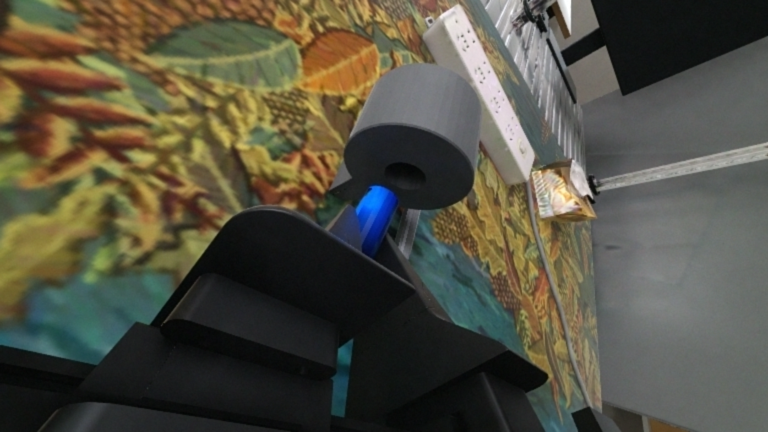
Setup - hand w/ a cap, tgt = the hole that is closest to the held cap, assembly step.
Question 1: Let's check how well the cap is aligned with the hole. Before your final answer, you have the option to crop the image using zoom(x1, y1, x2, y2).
zoom(320, 120, 470, 270)
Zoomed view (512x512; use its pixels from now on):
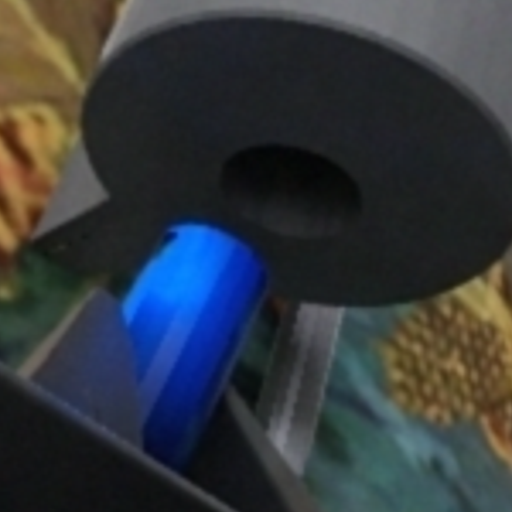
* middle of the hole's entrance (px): (290, 194)
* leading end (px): (216, 261)
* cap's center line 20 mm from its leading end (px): (157, 377)
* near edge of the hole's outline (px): (306, 149)
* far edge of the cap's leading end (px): (209, 288)
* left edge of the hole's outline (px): (219, 172)
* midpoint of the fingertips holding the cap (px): (130, 355)
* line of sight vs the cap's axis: 62°
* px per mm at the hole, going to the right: 6.7
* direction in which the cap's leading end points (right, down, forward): [0.40, -0.82, 0.41]
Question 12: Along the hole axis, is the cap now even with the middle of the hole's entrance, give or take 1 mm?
no
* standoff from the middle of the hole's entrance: 13.0 mm
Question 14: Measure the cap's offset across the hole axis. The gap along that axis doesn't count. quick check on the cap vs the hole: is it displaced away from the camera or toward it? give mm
away from the camera, 2.9 mm
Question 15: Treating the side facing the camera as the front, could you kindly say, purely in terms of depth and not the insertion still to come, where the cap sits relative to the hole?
Behind it
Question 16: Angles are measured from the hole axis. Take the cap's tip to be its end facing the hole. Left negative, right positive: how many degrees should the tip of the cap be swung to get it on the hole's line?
-8°
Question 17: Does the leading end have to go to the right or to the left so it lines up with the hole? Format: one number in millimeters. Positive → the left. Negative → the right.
-7.5
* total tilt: 8°
